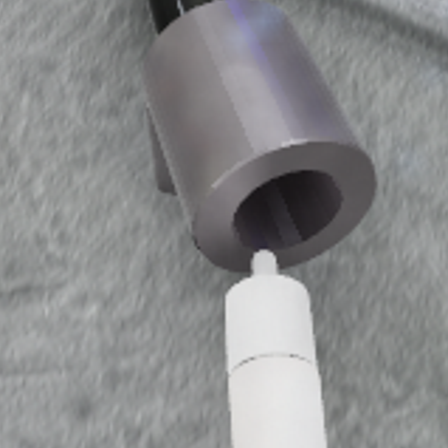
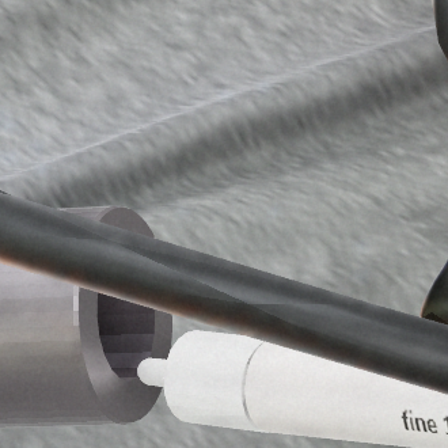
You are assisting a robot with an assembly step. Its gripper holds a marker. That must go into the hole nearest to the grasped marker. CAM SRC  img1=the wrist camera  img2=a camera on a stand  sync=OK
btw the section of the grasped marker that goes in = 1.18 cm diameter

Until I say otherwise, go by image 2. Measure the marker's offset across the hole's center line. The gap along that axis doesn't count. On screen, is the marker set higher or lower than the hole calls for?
lower
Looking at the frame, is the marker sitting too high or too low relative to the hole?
Too low
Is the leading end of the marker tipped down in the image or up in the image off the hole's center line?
up
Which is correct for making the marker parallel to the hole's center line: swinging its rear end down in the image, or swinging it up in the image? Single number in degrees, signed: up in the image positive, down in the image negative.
+7
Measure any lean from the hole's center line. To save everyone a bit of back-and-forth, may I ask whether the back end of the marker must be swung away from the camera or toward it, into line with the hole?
Away
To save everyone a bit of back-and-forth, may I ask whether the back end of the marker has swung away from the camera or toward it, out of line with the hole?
Toward
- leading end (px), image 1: (263, 252)
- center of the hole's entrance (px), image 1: (288, 212)
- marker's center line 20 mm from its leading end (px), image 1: (272, 368)
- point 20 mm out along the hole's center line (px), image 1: (339, 324)
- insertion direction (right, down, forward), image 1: [-0.36, -0.75, 0.56]
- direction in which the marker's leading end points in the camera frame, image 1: [-0.10, -0.76, 0.65]
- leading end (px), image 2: (140, 370)
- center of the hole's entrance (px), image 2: (126, 314)
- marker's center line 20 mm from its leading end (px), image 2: (262, 384)
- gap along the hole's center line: 2 mm
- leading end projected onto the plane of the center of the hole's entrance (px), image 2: (128, 370)
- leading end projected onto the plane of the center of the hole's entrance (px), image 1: (260, 244)
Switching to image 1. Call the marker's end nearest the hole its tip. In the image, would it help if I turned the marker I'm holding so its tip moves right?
No
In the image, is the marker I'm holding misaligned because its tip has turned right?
Yes
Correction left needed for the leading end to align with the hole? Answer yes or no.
no
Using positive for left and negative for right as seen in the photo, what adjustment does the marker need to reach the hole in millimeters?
-6 mm
